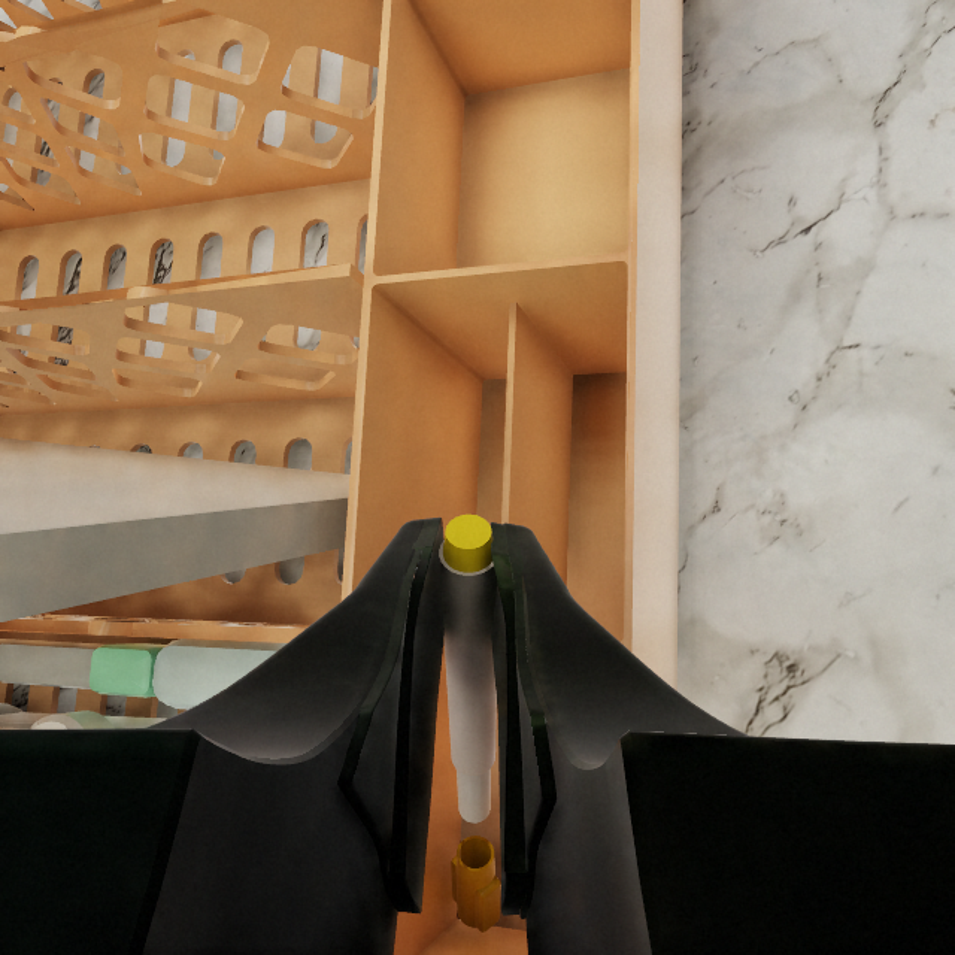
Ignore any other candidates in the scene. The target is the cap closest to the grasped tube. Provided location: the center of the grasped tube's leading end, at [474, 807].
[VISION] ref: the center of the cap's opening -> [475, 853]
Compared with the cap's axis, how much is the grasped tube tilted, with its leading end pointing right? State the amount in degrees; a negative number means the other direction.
0
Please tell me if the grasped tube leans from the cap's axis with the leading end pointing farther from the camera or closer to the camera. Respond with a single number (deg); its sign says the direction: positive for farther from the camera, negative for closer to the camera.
+9
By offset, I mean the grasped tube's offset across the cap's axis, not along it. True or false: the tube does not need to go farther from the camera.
False
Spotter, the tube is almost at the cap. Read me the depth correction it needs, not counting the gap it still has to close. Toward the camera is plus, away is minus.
-3.3 mm
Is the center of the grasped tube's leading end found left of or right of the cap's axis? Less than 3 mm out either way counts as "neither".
neither
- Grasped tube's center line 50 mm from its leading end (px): [472, 696]
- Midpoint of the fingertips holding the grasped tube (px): [471, 508]
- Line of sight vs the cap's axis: 30°
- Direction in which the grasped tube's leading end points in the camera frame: [0.01, 0.71, 0.71]
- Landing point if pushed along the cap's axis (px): [474, 865]
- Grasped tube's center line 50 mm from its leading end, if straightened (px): [473, 663]
